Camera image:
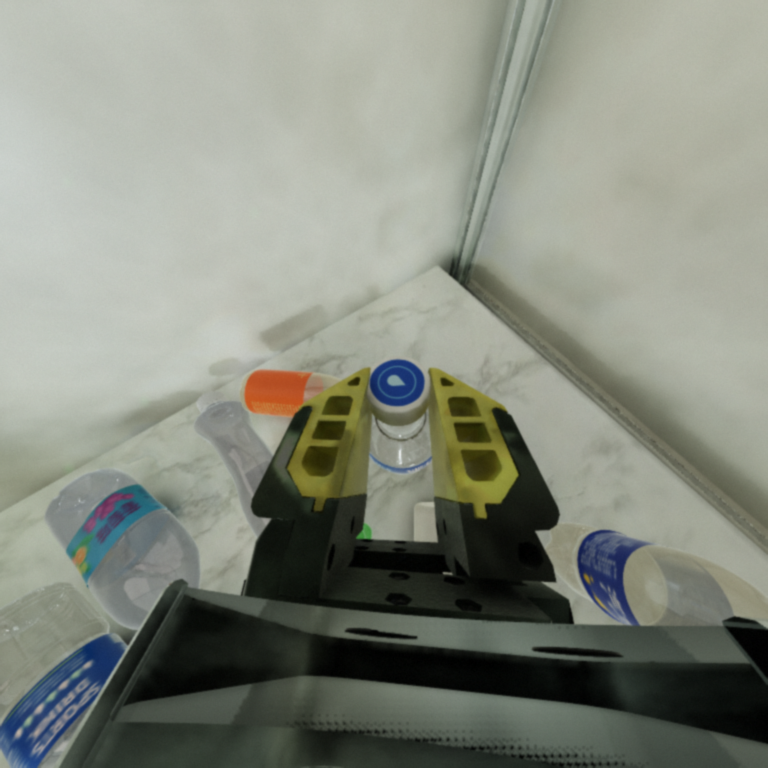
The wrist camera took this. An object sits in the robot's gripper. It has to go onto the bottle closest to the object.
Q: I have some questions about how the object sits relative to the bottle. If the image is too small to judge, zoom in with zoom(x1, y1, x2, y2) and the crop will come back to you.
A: zoom(350, 350, 450, 450)
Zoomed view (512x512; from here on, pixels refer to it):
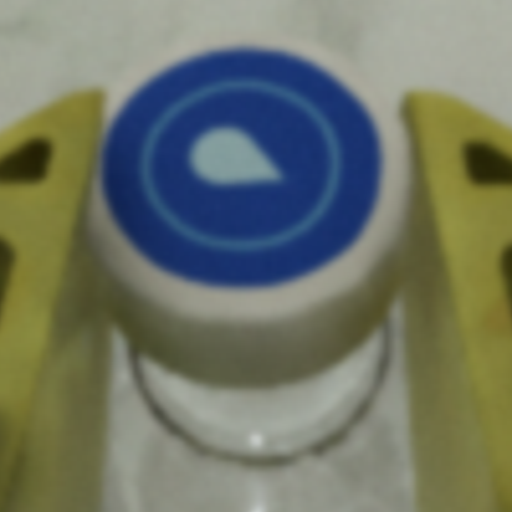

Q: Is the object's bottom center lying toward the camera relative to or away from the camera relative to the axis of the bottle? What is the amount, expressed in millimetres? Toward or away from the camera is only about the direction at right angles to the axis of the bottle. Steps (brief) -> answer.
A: Bottom at (246, 241), bottle at (255, 297)
Gap along the axis ≈ 10.1 mm
Pushed straight on, it lands at (249, 273)
Its miss has a component of 24.4 px away from the camera
Scale that way ≈ 9.05 px/mm
Offset = 24.4 / 9.05 = 2.7 mm
=> Away, 2.7 mm

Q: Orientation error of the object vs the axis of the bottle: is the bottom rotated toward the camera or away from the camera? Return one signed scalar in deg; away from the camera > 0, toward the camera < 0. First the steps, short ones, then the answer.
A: If it were straight, the object would be seen about 19° from end-on
It's seen about 27° from end-on
Its top leans 27 - 19 = 8° away from the camera, so its bottom points toward the camera
=> -8
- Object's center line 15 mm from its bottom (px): (240, 162)
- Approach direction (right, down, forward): [0.09, 0.39, 0.92]
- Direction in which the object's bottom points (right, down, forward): [0.09, 0.51, 0.86]
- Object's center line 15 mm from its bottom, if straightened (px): (241, 183)
